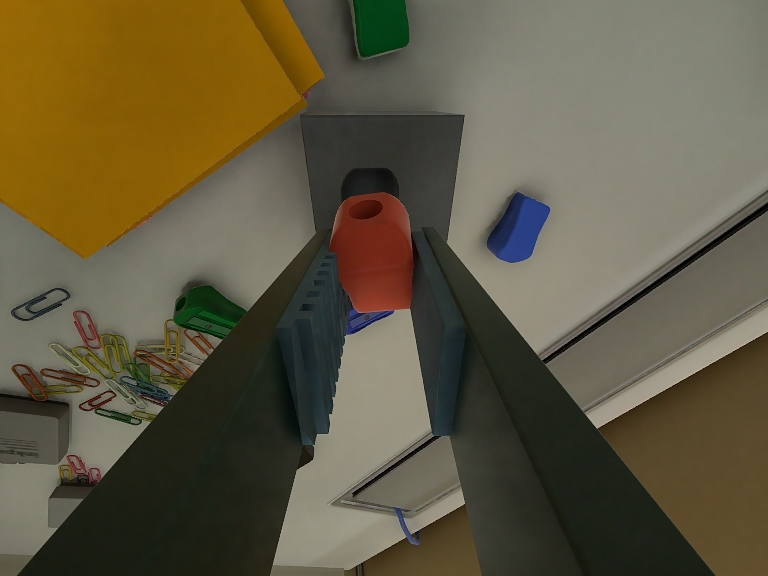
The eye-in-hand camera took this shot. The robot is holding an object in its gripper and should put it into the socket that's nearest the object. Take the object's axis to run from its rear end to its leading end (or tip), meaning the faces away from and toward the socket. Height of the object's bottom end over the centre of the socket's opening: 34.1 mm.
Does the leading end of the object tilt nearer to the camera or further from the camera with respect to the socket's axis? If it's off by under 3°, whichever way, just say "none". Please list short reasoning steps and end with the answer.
Leading end at (378, 248)
10 mm back along its center line: (377, 272)
If it were straight, that would be at (383, 264)
The difference has a component of 6.0 px further from the camera
At about 3.27 px/mm, that's 6.0 / 3.27 = 1.8 mm
Its rear end leans asin(1.8 / 10) = 10° that way, so its leading end points nearer to the camera
So: nearer
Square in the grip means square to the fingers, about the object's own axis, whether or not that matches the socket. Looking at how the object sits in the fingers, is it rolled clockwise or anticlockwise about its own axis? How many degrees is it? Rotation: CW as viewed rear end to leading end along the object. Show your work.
Across its leading end, its midline runs from (345, 252) to (411, 244)
Square in the fingers, that would run from (345, 248) to (411, 248)
So it's rolled about 8° anticlockwise
So: 8° anticlockwise
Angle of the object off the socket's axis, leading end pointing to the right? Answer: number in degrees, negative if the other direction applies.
13
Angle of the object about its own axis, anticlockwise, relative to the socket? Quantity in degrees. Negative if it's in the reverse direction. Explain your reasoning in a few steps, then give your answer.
Across its leading end, its midline runs from (345, 252) to (411, 244)
Matched to the socket, that would run from (345, 247) to (411, 249)
So it's rolled about 10° anticlockwise
So: 10
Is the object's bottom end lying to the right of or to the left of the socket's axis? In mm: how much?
0.8 mm left
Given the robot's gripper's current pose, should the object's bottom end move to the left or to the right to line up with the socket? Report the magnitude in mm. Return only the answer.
0.8 mm right
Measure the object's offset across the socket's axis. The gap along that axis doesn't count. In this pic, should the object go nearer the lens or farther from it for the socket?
Farther
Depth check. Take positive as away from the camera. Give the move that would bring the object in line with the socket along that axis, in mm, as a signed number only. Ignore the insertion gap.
+3.5
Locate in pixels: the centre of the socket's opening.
(370, 218)
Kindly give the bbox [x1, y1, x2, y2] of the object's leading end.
[336, 191, 414, 290]
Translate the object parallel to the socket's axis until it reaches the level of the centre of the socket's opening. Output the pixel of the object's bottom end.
(366, 210)
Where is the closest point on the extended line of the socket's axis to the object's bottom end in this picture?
(384, 257)
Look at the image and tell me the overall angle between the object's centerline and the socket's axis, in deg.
17
